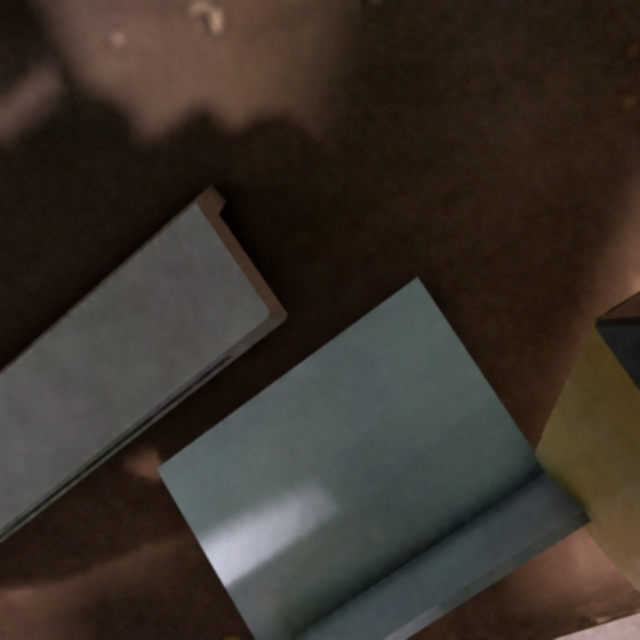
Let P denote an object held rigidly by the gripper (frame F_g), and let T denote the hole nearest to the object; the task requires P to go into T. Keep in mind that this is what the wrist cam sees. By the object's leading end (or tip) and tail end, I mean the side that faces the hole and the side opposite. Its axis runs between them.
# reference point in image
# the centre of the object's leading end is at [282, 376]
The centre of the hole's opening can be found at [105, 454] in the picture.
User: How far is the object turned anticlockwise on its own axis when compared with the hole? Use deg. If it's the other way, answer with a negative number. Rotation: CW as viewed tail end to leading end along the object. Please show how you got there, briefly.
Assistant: Across its leading end, its midline runs from [157, 468] to [417, 277]
Matched to the hole, that would run from [164, 464] to [417, 276]
So it's rolled about 5° clockwise
Answer: -5
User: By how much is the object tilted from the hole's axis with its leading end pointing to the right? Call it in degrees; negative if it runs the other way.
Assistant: -2
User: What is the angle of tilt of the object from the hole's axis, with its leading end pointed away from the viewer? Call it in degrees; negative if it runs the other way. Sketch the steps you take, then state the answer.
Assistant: If it were straight, the object would be seen about 81° from end-on
It's seen about 86° from end-on
Its tail end leans 86 - 81 = 5° away from the viewer, so its leading end points toward the viewer
Answer: -5
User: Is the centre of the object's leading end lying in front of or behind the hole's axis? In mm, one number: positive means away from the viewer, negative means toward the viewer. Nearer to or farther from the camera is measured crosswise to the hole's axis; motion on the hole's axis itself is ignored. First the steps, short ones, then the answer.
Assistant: Leading end at [282, 376], hole at [105, 454]
Gap along the axis ≈ 6.5 mm
Pushed straight in, it lands at [262, 345]
Its miss has a component of 10.8 px toward the viewer
Scale that way ≈ 1.28 px/mm
Offset = 10.8 / 1.28 = 8.4 mm
Answer: -8.4
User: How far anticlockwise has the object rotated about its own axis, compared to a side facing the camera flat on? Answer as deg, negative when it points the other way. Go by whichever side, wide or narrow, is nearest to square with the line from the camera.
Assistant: 14
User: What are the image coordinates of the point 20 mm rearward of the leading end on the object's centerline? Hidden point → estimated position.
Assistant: [352, 475]
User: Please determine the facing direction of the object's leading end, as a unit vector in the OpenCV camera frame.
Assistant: [-0.58, -0.81, 0.11]
